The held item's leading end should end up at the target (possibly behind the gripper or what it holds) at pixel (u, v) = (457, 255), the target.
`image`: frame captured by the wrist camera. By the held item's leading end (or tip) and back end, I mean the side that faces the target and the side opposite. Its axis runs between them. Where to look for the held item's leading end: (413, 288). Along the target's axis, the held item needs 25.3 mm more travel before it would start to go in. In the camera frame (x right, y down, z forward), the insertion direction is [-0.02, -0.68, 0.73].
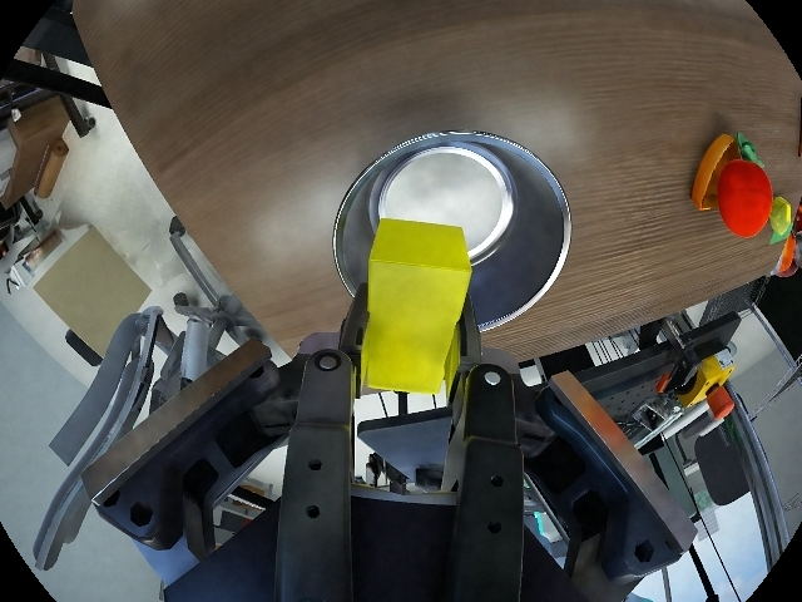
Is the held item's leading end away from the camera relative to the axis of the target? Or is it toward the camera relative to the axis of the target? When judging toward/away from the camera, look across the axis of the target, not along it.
Toward
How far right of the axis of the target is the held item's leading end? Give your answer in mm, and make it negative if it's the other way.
-21.6
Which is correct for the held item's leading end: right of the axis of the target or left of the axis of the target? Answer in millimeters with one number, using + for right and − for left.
-21.6
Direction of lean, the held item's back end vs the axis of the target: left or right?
Left
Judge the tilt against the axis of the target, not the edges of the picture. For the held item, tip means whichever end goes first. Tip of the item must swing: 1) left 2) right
1
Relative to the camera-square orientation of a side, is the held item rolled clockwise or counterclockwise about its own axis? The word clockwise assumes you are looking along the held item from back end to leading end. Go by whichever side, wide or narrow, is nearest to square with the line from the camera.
Clockwise
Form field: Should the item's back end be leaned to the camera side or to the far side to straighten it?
The back end should be leaned 5.9° to the far side.
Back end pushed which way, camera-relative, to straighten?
Away from the camera.
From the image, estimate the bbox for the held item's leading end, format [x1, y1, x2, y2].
[375, 216, 462, 343]
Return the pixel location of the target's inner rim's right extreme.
(567, 238)
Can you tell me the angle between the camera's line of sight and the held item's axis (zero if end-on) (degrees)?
35.8
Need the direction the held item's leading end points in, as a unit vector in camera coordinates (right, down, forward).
[0.07, -0.61, 0.79]
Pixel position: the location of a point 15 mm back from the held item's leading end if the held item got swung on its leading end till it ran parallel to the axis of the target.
(415, 315)
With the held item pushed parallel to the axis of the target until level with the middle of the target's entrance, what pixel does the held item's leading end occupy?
(410, 253)
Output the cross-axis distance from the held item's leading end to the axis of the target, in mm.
22.5
